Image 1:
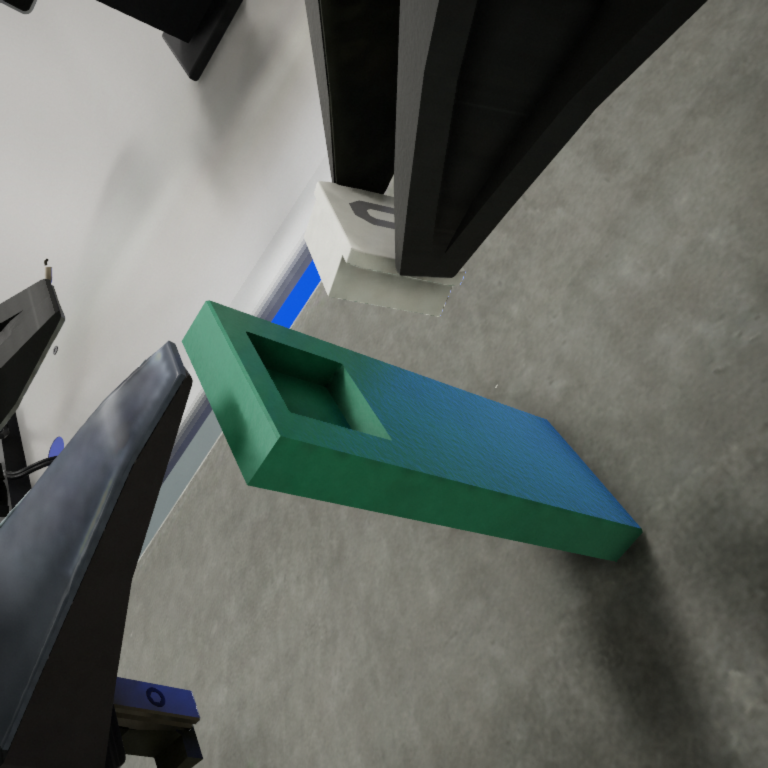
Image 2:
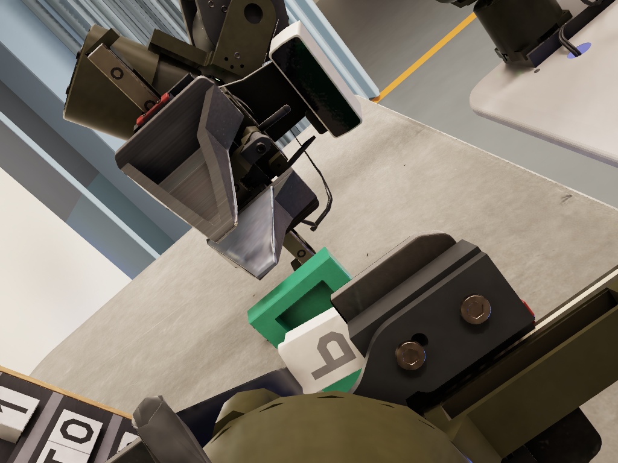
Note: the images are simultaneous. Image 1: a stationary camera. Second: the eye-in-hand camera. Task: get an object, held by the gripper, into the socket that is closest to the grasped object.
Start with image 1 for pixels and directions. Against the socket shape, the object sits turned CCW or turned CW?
CW
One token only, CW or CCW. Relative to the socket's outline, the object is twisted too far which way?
CW
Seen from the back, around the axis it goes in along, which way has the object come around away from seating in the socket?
Clockwise
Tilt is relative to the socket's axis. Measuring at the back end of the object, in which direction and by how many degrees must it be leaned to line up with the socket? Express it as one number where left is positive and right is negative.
-12°
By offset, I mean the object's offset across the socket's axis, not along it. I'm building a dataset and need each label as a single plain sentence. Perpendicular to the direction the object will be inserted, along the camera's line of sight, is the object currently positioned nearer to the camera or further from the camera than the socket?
It is positioned nearer to the camera.
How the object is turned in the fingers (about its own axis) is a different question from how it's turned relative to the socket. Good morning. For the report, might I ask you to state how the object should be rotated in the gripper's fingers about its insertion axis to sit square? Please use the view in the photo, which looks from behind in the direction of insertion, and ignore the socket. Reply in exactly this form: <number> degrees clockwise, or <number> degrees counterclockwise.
7 degrees counterclockwise
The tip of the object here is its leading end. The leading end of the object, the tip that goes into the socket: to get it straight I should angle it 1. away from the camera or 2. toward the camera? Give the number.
2
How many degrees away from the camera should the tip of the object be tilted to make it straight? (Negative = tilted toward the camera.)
-9°
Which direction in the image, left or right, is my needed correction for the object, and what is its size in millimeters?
Right, 3.5 mm
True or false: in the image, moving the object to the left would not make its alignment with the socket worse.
False
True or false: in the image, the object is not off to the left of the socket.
False
